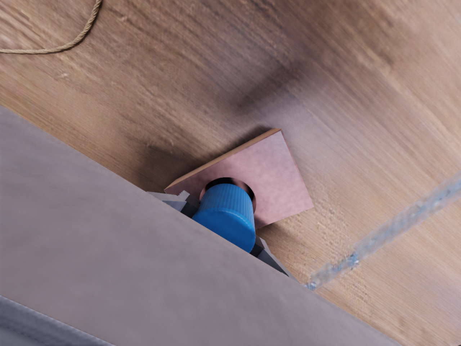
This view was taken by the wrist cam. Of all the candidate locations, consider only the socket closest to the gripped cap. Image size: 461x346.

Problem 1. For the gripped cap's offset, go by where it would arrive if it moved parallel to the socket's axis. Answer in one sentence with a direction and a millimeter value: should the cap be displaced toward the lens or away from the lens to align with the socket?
It should be displaced 2 mm toward the lens.
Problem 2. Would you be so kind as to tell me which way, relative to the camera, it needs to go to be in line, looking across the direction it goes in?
Toward the camera
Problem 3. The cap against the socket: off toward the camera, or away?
away
